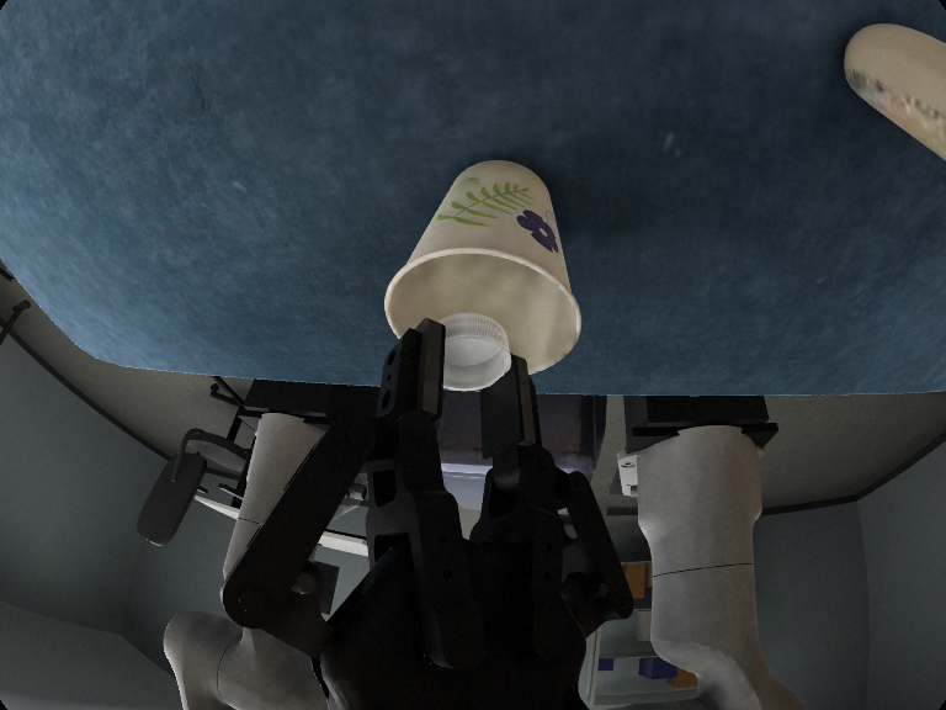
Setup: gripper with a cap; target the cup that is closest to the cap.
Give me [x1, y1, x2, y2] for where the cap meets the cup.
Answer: [220, 90, 610, 480]
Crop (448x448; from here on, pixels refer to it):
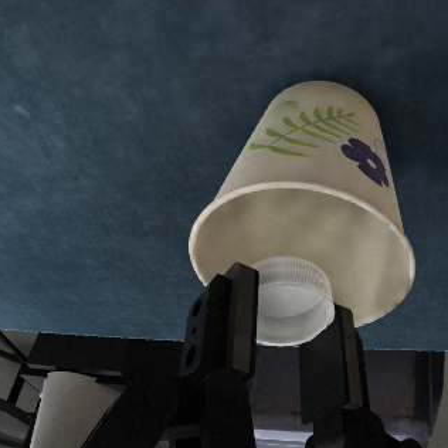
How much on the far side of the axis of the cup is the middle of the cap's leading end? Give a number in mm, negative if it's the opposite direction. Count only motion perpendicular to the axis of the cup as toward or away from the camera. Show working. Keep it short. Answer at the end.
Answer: Leading end at [282, 286], cup at [300, 270]
Gap along the axis ≈ 3.0 mm
Pushed straight in, it lands at [283, 279]
Its miss has a component of 11.1 px further from the camera
Scale that way ≈ 1.88 px/mm
Offset = 11.1 / 1.88 = 5.9 mm
Answer: 5.9
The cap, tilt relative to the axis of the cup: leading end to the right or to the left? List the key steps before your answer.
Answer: Leading end at [282, 286]
10 mm back along its center line: [283, 309]
If it were straight, that would be at [277, 310]
The difference has a component of 5.5 px to the right
At about 3.11 px/mm, that's 5.5 / 3.11 = 1.8 mm
Its tail end leans asin(1.8 / 10) = 10° that way, so its leading end points to the left
Answer: left
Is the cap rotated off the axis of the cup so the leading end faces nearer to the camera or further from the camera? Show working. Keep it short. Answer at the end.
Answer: Leading end at [282, 286]
10 mm back along its center line: [283, 309]
If it were straight, that would be at [277, 310]
The difference has a component of 1.6 px nearer to the camera
At about 1.76 px/mm, that's 1.6 / 1.76 = 0.9 mm
Its tail end leans asin(0.9 / 10) = 5° that way, so its leading end points further from the camera
Answer: further
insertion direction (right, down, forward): [0.13, -0.81, 0.58]
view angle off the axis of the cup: 50 deg
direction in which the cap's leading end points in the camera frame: [-0.06, -0.77, 0.64]
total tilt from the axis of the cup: 12 deg
